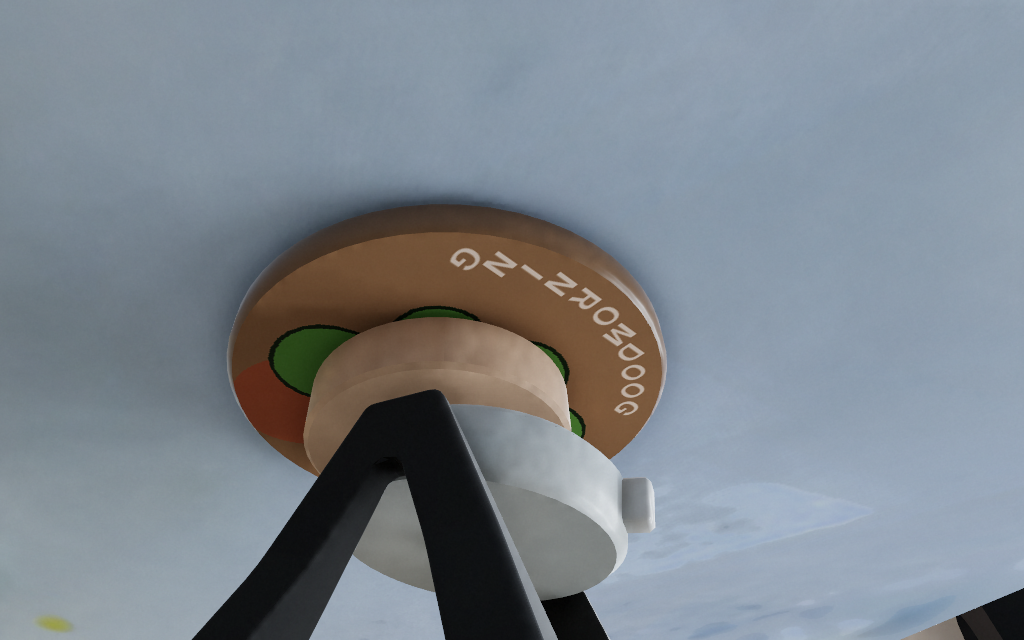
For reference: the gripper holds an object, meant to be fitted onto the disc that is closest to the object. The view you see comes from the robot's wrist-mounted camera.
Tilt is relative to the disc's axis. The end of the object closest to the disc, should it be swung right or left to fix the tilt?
It should be swung left.

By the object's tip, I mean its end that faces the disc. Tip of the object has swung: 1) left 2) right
2

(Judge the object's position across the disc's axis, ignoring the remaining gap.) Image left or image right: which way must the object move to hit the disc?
Image left

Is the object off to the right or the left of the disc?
It's off to the right.

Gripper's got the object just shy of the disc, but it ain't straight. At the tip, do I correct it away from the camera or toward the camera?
Away

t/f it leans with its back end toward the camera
false

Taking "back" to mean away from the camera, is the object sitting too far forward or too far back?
too far forward

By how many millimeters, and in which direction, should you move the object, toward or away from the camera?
4.0 mm away from the camera

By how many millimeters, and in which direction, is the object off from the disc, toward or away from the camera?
4.0 mm toward the camera
